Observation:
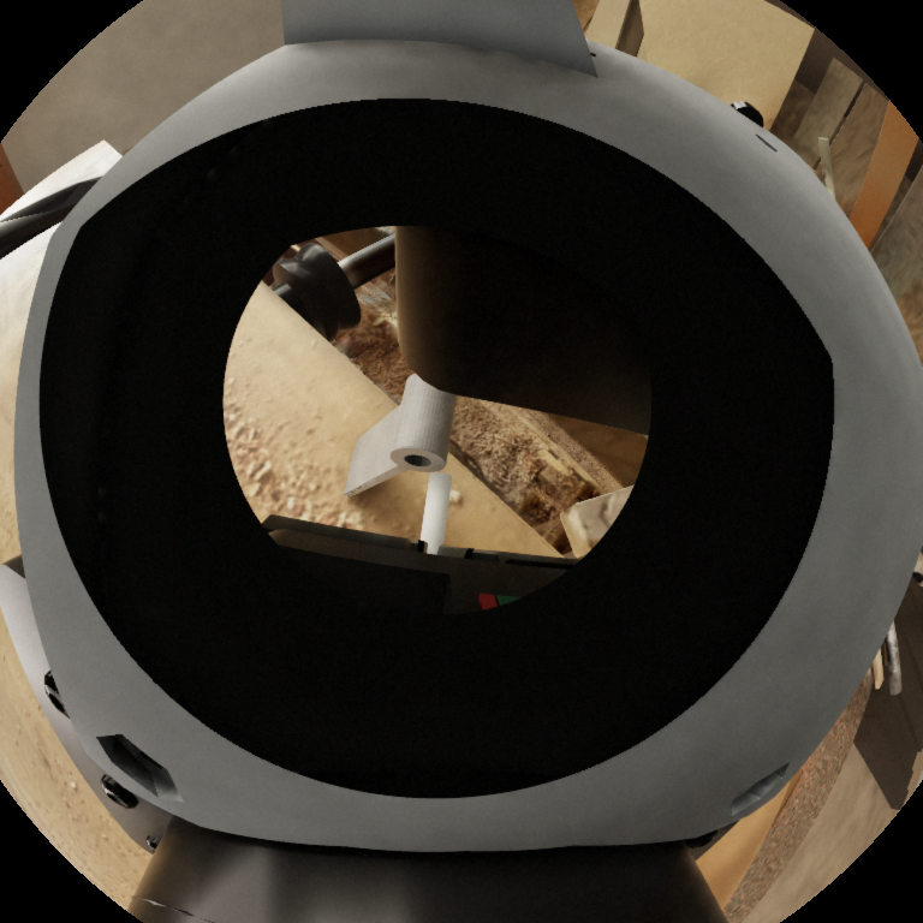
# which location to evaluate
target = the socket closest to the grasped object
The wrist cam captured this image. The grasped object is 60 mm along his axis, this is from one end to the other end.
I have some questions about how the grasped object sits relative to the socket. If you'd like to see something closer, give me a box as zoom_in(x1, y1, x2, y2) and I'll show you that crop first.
zoom_in(390, 450, 520, 580)
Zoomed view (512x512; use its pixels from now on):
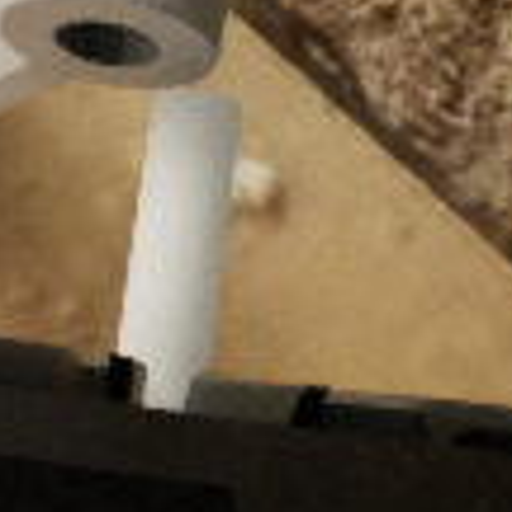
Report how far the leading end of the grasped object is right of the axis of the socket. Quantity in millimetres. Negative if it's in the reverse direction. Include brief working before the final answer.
Leading end at (198,103), socket at (106,44)
Gap along the axis ≈ 2.5 mm
Pushed straight in, it lands at (202,77)
Its miss has a component of 99.8 px right
Scale that way ≈ 11.55 px/mm
Offset = 99.8 / 11.55 = 8.6 mm
Final answer: 8.6
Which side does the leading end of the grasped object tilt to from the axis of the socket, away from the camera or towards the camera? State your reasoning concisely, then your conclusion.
If it were straight, the grasped object would be seen about 68° from end-on
It's seen about 73° from end-on
Its back end leans 73 - 68 = 5° away from the camera, so its leading end points towards the camera
Final answer: Towards
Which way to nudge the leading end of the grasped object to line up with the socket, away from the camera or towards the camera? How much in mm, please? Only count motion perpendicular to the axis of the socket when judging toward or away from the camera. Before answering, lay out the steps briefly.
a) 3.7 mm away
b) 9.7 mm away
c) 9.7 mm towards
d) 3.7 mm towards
Leading end at (198,103), socket at (106,44)
Gap along the axis ≈ 2.5 mm
Pushed straight in, it lands at (202,77)
Its miss has a component of 16.6 px away from the camera
Scale that way ≈ 4.46 px/mm
Offset = 16.6 / 4.46 = 3.7 mm
Final answer: d
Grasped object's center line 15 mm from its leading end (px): (175,269)
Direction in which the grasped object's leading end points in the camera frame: [0.12, -0.94, 0.33]
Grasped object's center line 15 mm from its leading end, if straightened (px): (173,266)
